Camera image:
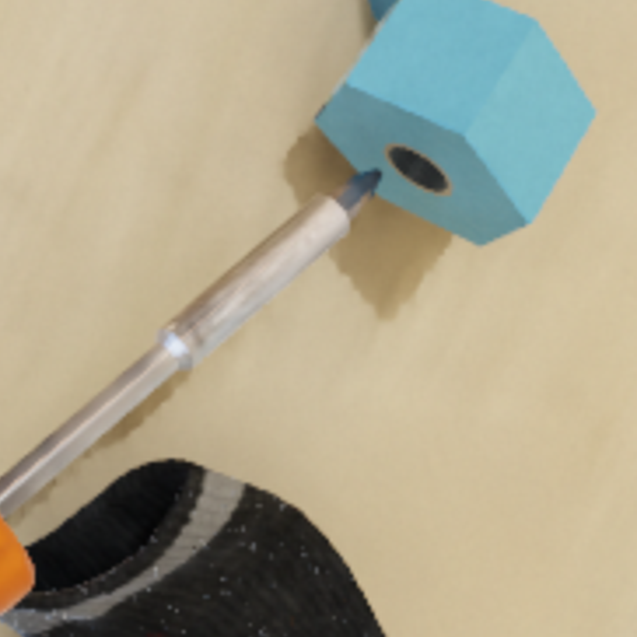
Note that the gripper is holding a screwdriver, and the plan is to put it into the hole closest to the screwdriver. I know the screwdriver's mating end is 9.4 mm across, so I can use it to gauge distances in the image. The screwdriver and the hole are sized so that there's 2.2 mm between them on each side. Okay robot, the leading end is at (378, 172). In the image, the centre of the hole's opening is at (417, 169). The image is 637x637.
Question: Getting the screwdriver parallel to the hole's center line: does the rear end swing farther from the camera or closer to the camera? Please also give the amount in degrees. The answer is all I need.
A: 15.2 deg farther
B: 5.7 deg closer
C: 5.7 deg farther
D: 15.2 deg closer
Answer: A
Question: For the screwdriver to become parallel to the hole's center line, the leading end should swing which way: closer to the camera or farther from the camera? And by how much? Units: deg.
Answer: 15.2 deg closer
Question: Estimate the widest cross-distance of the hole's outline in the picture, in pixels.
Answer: 68
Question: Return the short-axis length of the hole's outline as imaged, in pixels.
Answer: 26
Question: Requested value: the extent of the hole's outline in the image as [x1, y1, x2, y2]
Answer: [389, 147, 447, 191]
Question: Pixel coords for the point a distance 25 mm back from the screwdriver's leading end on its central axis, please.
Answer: (300, 241)
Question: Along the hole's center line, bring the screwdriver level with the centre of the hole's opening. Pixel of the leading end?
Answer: (393, 151)
